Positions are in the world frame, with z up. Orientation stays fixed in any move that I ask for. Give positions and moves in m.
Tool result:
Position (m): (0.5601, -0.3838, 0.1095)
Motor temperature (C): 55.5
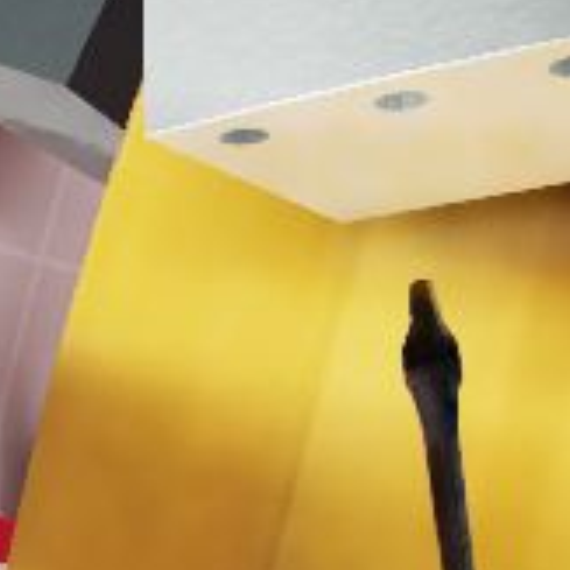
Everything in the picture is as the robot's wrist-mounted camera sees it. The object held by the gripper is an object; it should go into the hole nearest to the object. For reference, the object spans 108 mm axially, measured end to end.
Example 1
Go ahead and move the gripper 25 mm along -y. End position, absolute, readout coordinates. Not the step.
(0.5601, -0.4088, 0.1095)
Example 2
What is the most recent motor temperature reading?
55.5 C
